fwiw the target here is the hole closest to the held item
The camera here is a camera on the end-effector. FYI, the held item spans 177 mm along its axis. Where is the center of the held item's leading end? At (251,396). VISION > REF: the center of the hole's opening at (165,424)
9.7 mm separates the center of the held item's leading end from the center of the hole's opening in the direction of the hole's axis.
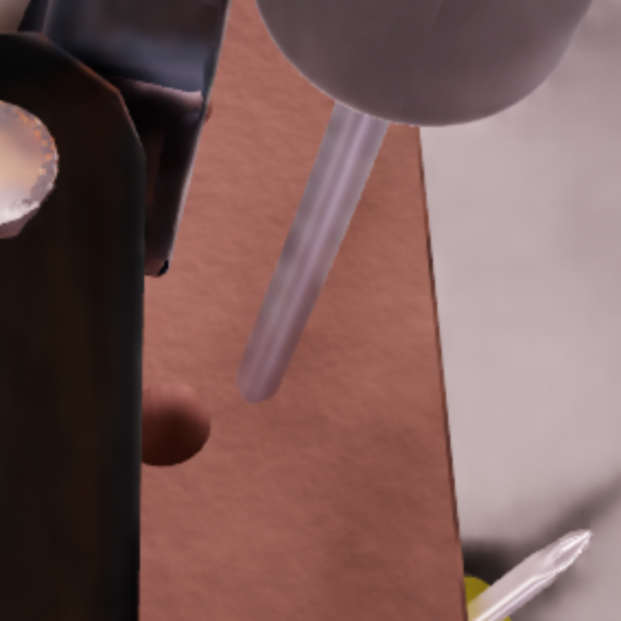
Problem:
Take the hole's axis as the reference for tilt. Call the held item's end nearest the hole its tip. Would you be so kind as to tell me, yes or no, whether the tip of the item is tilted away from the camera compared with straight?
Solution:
Yes
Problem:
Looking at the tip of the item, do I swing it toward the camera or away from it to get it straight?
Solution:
Toward
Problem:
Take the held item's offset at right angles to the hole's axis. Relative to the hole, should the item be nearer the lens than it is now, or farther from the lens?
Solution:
Farther
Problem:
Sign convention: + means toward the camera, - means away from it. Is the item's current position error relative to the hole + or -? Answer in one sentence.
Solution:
The error is +.
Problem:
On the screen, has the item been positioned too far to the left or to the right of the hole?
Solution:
It has been positioned too far to the right.
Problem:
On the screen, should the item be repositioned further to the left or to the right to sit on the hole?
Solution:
It should be repositioned further to the left.
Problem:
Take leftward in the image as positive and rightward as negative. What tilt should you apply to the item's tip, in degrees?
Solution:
-10°
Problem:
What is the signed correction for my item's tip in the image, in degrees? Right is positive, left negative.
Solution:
10°
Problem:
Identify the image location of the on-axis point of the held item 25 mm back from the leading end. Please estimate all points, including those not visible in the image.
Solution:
(293,286)
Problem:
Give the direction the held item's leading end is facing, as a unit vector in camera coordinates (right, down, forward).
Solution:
[-0.20, 0.62, 0.76]
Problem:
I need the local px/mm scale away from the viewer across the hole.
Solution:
8.6
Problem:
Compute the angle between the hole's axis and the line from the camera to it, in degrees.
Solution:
33
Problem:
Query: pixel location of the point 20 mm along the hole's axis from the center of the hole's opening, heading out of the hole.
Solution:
(151,304)
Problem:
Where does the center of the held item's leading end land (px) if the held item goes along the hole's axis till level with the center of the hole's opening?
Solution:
(255,452)
